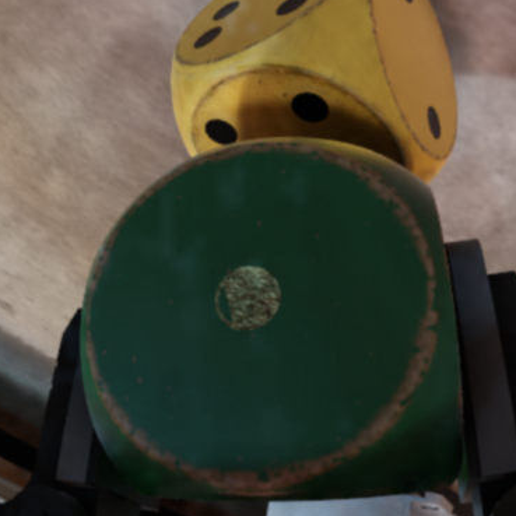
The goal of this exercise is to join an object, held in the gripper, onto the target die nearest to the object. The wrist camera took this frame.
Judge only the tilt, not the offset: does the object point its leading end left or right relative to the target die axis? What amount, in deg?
Left, 18°

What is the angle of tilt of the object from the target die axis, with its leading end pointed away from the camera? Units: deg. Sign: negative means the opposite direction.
-7

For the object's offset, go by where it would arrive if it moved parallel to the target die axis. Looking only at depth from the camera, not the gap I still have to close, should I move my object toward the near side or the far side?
Toward the far side.

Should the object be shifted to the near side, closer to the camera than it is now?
No
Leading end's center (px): (287, 209)
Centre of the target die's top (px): (290, 158)
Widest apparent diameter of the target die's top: 238 px
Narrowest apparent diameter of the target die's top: 159 px
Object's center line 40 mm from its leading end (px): (292, 439)
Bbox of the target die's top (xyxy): [179, 60, 411, 232]
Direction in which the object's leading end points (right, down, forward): [-0.04, -0.84, 0.55]
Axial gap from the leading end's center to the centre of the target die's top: 14 mm
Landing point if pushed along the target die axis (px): (307, 153)
